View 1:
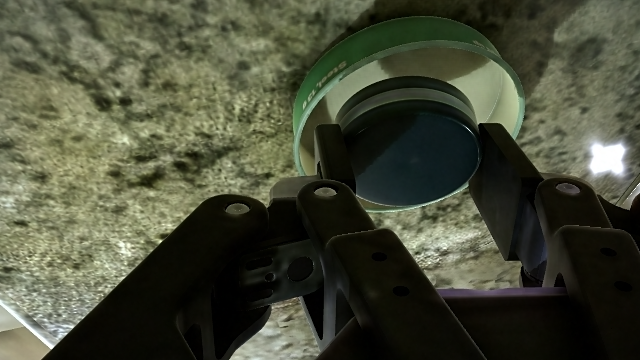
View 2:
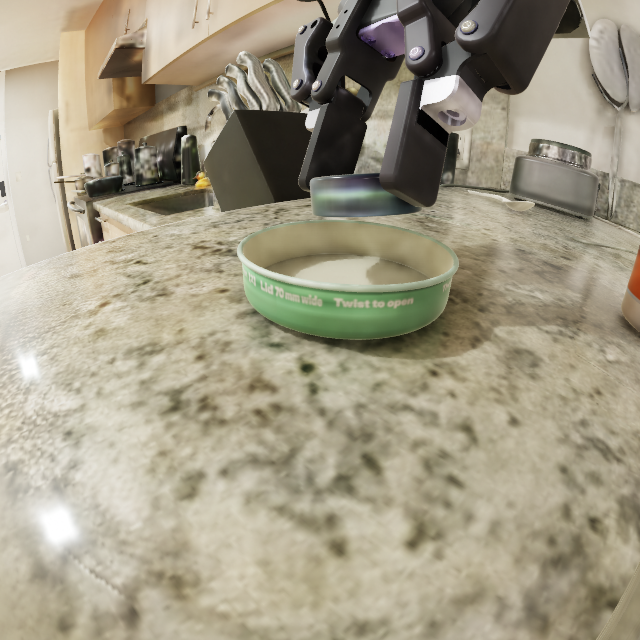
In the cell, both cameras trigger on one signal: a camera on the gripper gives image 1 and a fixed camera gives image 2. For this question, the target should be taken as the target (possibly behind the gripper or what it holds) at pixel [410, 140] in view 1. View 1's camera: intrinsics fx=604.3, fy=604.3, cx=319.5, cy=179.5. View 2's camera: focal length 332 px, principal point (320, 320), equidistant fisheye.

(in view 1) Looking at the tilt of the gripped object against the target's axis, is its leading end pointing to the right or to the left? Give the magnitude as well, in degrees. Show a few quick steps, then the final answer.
Leading end at (403, 128)
10 mm back along its center line: (406, 155)
If it were straight, that would be at (412, 154)
The difference has a component of 5.3 px to the left
At about 3.7 px/mm, that's 5.3 / 3.7 = 1.4 mm
Its tail end leans asin(1.4 / 10) = 8° that way, so its leading end points to the right
So: right, 8 degrees

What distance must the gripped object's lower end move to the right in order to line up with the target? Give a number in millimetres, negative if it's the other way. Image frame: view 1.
0.8

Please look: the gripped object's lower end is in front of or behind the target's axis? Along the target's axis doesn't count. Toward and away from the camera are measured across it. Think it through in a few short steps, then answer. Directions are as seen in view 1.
View 1: leading end at (403, 128), target at (410, 140)
View 2: leading end at (367, 211), target at (348, 242)
Let g be the gap along the axis, d the offset away from view 1's camera, and s the offset to the right in view 1
s ≈ -0.8 mm
In view 1 it looks -3.7 mm out along the axis: 0.75 g + 0.66 d = -3.7
In view 2 it looks 12.1 mm out along the axis: 0.96 g - 0.24 d - 0.12 s = 12.1
Solving: g = 8.6 mm, d = -15.4 mm
So: in front
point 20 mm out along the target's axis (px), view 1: (427, 188)
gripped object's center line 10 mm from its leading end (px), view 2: (365, 184)
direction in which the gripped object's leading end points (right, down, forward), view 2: [0.09, 0.91, 0.40]
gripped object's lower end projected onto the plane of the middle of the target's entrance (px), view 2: (366, 233)
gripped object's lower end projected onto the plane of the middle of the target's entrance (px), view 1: (396, 108)

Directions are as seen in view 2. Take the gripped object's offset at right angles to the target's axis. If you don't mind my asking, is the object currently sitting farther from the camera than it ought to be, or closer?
farther
